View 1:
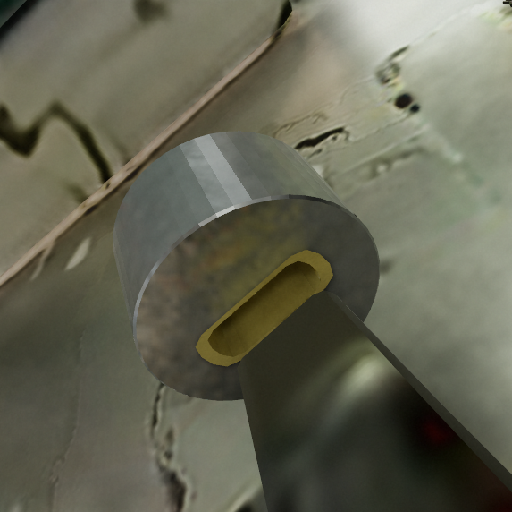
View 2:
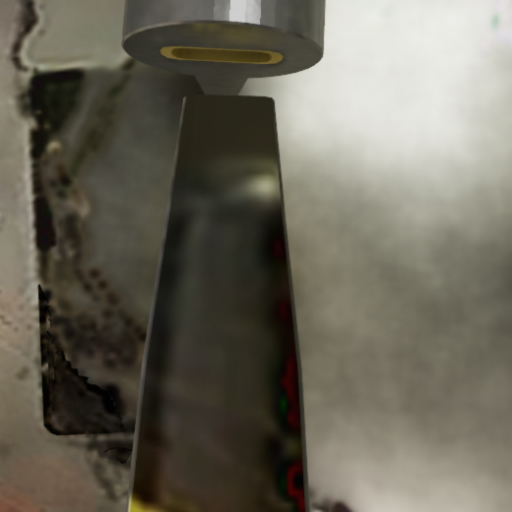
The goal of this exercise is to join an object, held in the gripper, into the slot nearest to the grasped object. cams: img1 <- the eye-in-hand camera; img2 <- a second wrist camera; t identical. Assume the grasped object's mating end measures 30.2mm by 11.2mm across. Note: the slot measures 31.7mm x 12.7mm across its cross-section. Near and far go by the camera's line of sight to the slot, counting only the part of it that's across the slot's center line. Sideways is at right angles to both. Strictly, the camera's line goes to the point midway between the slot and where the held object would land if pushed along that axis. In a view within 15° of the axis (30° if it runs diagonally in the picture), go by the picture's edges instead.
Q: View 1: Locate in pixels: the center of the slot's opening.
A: (264, 310)
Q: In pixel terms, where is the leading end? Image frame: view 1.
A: (291, 339)
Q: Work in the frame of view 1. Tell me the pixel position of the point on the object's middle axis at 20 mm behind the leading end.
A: (323, 401)
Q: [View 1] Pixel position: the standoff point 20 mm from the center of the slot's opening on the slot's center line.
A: (295, 369)
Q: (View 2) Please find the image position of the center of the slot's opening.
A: (221, 55)
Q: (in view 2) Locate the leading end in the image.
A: (228, 100)
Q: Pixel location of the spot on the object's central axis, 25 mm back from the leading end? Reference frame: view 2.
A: (226, 180)
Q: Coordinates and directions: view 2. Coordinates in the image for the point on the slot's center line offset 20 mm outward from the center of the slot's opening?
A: (217, 117)
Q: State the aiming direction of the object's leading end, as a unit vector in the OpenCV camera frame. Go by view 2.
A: [0.05, -0.96, 0.27]
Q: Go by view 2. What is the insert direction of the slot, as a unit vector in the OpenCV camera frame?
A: [0.07, -0.99, 0.12]
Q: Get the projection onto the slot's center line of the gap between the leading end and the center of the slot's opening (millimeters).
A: 15.0
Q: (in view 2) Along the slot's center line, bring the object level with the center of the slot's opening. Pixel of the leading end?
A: (231, 53)
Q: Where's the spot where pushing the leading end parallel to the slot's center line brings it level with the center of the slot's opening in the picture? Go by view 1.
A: (268, 297)
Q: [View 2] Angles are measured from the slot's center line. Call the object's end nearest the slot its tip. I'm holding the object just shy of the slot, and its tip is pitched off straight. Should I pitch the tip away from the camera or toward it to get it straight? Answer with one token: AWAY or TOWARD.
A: TOWARD
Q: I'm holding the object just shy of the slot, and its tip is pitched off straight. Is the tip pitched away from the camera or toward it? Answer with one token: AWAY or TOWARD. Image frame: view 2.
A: AWAY
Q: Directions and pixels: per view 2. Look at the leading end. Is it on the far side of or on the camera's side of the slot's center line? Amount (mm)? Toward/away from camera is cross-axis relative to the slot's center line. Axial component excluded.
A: 2.8 mm to the camera's side
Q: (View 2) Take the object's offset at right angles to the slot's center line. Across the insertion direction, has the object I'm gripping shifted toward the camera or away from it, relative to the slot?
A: It has shifted toward the camera.
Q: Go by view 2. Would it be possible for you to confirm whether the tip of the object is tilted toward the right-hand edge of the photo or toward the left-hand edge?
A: It is tilted toward the left-hand edge.
